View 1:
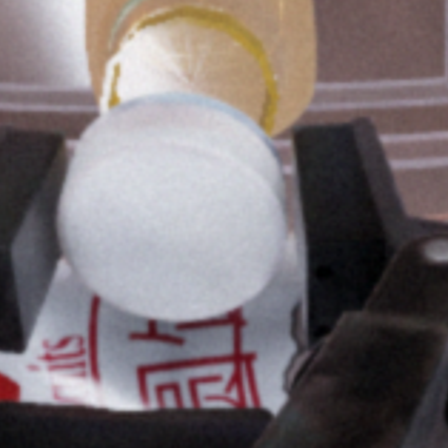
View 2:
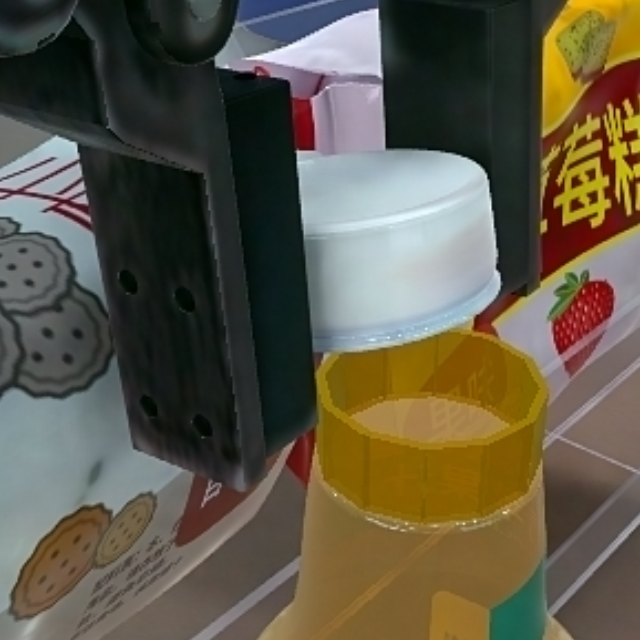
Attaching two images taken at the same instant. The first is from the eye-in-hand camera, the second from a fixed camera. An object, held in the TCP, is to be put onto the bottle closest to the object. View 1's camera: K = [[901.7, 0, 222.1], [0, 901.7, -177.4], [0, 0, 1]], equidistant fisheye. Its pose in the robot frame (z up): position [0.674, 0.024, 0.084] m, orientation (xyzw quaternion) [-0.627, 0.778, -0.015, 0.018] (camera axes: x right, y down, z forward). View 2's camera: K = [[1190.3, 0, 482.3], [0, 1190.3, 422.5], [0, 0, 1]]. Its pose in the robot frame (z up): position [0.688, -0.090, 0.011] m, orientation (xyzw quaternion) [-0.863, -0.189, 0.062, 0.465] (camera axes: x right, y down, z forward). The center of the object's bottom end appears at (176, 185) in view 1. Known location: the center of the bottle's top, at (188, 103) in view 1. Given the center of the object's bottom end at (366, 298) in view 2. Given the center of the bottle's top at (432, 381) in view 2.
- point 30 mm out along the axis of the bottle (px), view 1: (179, 153)
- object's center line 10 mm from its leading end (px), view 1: (173, 216)
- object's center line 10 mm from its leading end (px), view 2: (356, 232)
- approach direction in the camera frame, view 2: [-0.07, 0.83, 0.56]
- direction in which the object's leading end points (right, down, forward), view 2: [0.10, 0.89, 0.45]
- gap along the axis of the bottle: 7 mm
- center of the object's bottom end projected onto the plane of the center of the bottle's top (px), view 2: (366, 343)
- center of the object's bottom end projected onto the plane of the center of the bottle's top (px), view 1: (179, 172)
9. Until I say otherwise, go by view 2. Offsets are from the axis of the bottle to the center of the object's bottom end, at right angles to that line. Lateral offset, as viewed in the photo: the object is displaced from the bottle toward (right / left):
Left
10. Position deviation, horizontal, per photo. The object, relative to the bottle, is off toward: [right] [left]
Left
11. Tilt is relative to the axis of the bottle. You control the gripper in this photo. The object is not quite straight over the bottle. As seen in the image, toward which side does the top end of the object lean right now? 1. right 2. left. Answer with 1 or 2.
2
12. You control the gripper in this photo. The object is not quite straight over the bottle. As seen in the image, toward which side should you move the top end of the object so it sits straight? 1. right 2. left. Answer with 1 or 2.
1
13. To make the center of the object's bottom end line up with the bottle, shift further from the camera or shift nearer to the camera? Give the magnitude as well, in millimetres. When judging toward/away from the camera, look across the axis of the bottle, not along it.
10 mm nearer
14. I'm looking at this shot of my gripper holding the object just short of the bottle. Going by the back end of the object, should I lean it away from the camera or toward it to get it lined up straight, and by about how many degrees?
Toward the camera, 8°
